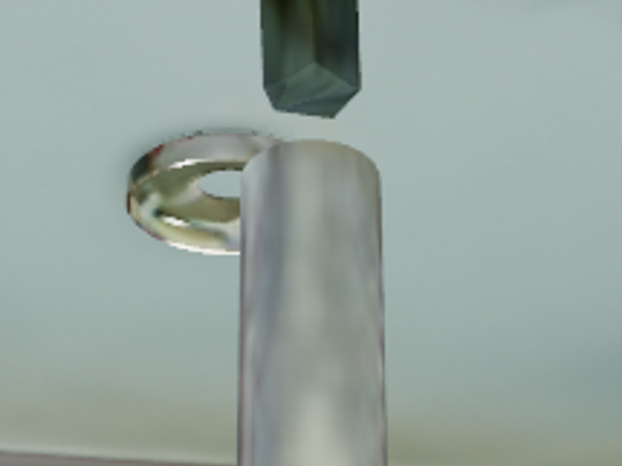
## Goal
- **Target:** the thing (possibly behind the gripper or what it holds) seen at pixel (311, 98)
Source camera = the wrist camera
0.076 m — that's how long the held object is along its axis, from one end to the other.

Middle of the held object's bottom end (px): (310, 183)
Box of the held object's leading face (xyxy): [240, 139, 380, 223]
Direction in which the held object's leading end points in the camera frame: [0.00, -0.94, 0.35]
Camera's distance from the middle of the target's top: 14.5 cm
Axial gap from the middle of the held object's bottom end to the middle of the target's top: 9 mm
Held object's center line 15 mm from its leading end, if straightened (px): (311, 343)
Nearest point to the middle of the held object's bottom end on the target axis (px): (312, 194)
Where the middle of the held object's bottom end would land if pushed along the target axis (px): (310, 86)
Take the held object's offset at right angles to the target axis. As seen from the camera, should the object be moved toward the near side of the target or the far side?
far
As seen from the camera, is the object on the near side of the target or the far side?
near
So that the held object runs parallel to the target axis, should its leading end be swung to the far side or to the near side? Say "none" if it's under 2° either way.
Near side
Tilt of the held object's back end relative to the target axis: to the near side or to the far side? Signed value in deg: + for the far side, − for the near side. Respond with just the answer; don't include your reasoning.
-8
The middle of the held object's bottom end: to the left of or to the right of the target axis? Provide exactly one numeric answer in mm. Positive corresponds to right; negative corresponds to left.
0
